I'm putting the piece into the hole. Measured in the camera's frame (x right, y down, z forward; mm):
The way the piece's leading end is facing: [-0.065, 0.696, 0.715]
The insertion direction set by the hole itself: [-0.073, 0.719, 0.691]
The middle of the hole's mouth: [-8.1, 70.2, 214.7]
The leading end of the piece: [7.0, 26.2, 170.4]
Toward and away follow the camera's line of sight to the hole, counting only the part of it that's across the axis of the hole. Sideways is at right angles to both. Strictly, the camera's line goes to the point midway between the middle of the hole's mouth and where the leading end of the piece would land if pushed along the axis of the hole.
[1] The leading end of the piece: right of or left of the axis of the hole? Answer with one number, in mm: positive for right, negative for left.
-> 10.6
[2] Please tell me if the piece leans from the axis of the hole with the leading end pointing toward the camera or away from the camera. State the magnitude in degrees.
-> away, 2°
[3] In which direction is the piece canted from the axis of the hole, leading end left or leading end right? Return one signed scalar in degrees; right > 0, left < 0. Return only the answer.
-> 0
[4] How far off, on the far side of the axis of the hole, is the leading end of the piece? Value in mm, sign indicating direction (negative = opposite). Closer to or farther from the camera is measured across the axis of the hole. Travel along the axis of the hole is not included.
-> -0.2
